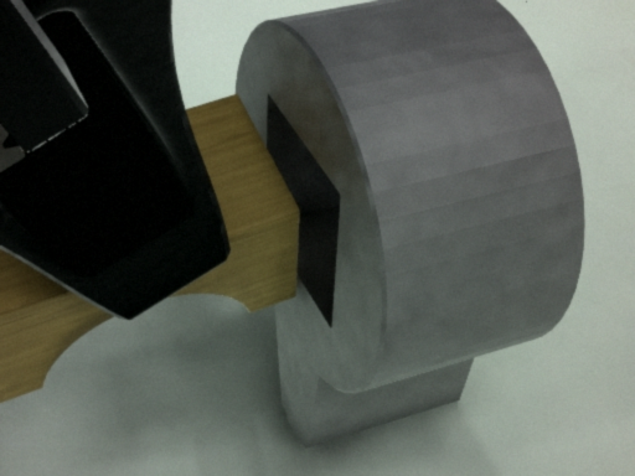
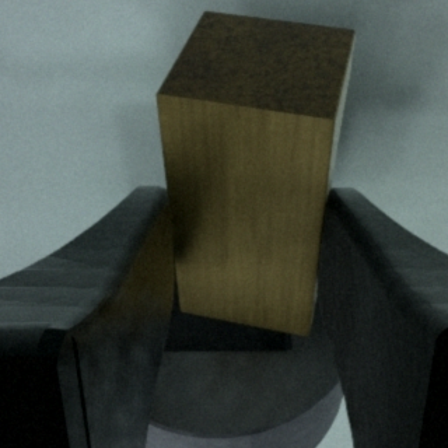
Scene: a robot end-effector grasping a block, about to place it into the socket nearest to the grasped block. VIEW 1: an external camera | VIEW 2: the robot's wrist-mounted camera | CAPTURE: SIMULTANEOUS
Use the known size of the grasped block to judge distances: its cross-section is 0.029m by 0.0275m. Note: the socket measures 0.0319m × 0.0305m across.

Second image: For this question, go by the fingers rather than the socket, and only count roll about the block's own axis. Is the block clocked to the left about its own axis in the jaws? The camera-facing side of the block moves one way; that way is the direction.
Yes

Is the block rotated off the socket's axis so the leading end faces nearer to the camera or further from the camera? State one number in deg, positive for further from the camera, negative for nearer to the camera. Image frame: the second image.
-6

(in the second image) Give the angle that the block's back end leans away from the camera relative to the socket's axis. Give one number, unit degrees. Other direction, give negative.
6

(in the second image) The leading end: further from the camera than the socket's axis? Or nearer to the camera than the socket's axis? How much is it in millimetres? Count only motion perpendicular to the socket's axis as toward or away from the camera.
Further, 2.5 mm

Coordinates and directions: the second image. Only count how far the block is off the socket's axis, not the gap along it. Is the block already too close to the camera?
No

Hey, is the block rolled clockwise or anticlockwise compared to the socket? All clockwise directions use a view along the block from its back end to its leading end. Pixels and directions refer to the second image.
Clockwise

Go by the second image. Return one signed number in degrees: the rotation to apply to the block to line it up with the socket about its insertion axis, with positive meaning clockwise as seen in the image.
-14
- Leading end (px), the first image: (267, 196)
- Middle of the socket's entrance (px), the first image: (299, 210)
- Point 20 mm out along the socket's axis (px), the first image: (192, 236)
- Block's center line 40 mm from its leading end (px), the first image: (56, 267)
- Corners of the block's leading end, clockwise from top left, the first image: (236, 91), (300, 212), (297, 297), (239, 183)
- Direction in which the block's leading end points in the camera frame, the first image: [0.91, -0.32, 0.26]
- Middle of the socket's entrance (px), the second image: (220, 291)
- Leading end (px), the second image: (257, 275)
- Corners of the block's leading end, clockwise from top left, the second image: (213, 223), (327, 243), (309, 336), (179, 311)
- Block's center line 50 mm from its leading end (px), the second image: (261, 99)
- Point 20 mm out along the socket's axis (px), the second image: (218, 241)
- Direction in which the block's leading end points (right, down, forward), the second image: [-0.01, 0.72, 0.70]
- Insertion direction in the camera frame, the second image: [-0.02, 0.63, 0.77]
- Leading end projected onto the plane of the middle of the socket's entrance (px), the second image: (257, 281)
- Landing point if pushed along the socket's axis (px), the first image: (281, 193)

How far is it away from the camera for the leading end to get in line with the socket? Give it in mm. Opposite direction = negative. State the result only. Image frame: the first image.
-8.1

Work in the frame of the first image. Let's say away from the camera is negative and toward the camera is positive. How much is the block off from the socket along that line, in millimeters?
-8.1 mm
